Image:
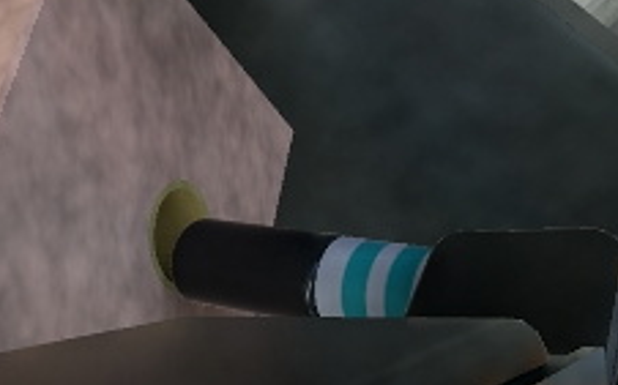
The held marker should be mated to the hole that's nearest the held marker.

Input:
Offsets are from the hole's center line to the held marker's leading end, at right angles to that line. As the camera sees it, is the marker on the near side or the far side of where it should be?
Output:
the near side

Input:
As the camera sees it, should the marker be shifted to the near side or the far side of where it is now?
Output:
the far side

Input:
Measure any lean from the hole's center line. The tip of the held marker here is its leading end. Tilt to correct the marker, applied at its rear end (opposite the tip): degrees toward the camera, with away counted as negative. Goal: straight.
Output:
-9°

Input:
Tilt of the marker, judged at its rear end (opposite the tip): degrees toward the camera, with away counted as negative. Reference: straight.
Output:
9°

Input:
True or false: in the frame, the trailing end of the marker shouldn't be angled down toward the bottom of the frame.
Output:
True

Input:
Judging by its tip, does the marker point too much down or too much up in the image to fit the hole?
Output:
up

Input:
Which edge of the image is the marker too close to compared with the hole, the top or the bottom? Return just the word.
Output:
bottom
